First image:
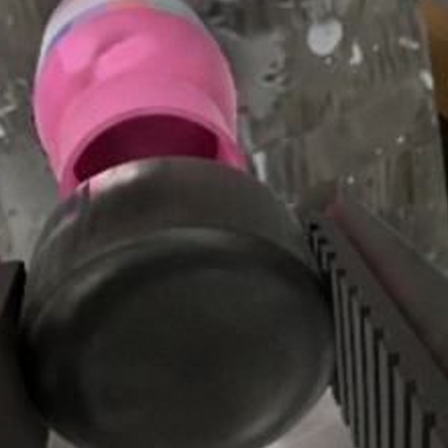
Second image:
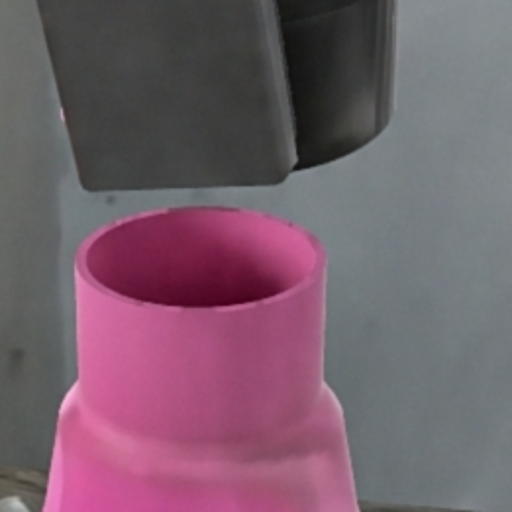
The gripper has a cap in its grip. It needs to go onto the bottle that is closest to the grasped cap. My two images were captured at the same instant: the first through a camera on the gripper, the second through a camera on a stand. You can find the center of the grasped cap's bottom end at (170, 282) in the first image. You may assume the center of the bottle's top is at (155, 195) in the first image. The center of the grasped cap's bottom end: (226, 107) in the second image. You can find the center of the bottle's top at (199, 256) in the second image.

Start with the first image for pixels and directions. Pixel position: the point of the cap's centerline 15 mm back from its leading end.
(179, 358)
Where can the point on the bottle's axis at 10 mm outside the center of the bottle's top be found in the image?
(162, 228)
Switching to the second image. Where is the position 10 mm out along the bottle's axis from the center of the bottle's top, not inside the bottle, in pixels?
(199, 175)
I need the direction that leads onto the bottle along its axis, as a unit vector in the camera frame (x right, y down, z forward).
[0.08, 0.89, 0.46]
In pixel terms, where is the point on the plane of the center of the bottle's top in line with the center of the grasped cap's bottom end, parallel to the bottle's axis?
(225, 261)
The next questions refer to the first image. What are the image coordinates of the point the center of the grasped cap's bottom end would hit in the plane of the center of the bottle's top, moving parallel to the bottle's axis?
(155, 214)
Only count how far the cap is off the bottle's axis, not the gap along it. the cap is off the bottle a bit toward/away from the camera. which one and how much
away, 3.0 mm
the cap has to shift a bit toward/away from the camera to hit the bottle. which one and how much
toward, 3.0 mm
